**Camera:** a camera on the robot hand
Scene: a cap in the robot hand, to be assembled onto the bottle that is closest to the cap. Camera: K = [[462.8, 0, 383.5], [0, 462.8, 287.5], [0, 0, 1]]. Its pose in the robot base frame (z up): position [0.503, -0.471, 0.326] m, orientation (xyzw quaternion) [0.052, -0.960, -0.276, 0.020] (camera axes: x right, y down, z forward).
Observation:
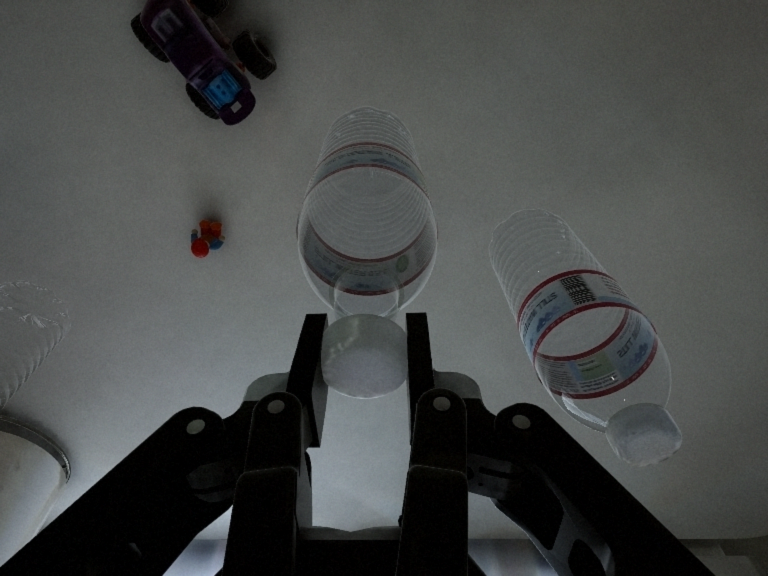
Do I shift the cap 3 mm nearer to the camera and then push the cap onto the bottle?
Not yet. Tilt the cap's tail end 7° nearer to the camera, pivoting on its leading end. Then make that move, and guide it straight on.
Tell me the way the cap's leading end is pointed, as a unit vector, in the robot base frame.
[0.00, -0.13, -0.99]
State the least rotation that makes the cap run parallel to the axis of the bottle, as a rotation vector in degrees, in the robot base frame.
[7, 0, 0]
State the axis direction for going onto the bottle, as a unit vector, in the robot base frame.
[0.00, 0.00, -1.00]
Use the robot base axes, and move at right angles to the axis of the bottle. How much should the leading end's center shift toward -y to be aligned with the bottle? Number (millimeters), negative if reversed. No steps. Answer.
3
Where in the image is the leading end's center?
(365, 345)
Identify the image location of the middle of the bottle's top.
(365, 311)
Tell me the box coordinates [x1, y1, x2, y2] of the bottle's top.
[334, 283, 398, 336]
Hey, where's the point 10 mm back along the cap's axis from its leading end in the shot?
(364, 368)
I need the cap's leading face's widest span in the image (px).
88
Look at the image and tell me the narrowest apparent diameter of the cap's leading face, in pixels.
61
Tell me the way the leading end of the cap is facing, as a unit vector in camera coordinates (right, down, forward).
[0.00, -0.64, 0.77]
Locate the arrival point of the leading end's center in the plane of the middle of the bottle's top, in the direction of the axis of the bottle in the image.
(366, 317)
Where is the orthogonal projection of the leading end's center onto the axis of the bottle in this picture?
(364, 338)
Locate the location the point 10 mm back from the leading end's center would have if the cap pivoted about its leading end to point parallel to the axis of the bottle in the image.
(364, 365)
